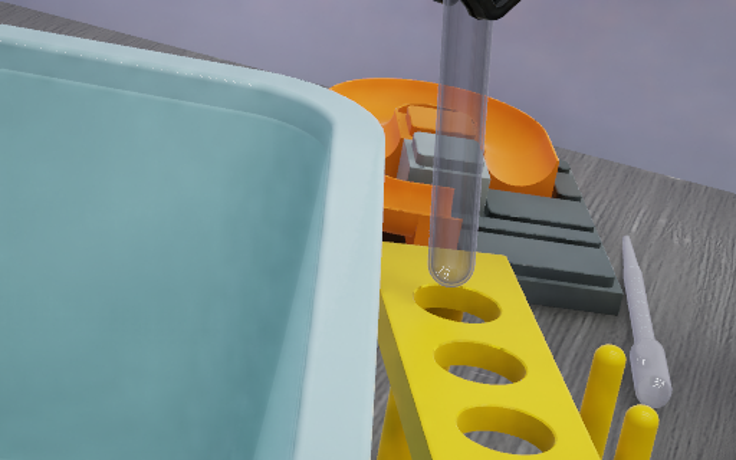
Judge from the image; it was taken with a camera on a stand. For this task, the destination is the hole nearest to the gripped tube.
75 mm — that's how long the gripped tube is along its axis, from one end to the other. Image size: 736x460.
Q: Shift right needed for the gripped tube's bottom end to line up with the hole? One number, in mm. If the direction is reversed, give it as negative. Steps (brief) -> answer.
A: Lower end at (449, 286), hole at (457, 303)
Gap along the axis ≈ 5.4 mm
Pushed straight in, it lands at (445, 306)
Its miss has a component of 10.7 px left
Scale that way ≈ 4.1 px/mm
Offset = 10.7 / 4.1 = 2.6 mm
Answer: 2.6

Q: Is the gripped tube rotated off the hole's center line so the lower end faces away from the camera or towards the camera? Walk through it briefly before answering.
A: If it were straight, the gripped tube would be seen about 67° from end-on
It's seen about 72° from end-on
Its top leans 72 - 67 = 5° away from the camera, so its lower end points towards the camera
Answer: towards

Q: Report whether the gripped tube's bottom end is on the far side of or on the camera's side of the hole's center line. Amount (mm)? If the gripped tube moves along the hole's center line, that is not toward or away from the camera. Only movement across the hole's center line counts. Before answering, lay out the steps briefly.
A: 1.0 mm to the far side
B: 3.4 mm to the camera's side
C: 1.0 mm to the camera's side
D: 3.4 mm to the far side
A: Lower end at (449, 286), hole at (457, 303)
Gap along the axis ≈ 5.4 mm
Pushed straight in, it lands at (445, 306)
Its miss has a component of 5.5 px towards the camera
Scale that way ≈ 1.62 px/mm
Offset = 5.5 / 1.62 = 3.4 mm
Answer: B

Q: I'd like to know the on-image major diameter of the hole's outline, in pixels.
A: 88

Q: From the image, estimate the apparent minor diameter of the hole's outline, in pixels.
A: 35

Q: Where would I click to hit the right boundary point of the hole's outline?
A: (500, 312)

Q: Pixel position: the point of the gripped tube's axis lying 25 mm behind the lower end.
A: (456, 187)

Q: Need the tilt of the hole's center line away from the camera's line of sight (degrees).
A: 67

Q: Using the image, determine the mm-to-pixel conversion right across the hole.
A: 4.1

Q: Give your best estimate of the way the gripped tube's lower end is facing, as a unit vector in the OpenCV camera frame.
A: [-0.05, 0.95, 0.29]

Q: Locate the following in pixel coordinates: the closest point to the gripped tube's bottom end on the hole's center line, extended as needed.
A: (461, 283)
